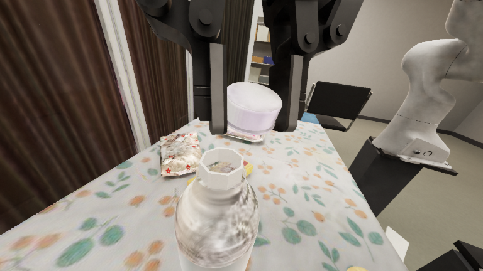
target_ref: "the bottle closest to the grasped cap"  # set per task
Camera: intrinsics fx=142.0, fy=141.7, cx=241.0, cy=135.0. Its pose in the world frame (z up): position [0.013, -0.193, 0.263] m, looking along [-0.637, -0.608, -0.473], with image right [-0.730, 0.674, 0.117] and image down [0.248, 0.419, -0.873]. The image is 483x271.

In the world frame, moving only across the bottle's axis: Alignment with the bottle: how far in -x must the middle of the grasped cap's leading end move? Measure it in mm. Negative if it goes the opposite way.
-16.8
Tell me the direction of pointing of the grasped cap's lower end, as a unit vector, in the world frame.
[-0.13, -0.24, -0.96]
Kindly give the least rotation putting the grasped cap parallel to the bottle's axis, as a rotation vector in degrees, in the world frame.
[14, -7, 0]
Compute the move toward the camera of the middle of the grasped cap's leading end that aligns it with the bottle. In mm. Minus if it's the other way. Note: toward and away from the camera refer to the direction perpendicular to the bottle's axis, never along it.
+11.9
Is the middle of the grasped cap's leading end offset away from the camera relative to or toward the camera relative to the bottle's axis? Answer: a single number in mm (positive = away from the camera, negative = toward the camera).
+11.9
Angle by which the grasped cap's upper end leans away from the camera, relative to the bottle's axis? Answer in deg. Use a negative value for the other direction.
-15
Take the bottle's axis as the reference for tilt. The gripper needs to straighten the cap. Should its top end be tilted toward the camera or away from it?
away
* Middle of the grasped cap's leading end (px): (248, 116)
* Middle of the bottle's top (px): (222, 159)
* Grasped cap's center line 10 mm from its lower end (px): (252, 101)
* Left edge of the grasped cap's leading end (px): (220, 111)
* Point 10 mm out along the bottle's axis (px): (223, 144)
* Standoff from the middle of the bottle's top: 23.2 mm
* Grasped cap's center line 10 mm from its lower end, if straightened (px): (250, 99)
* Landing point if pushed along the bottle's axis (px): (243, 149)
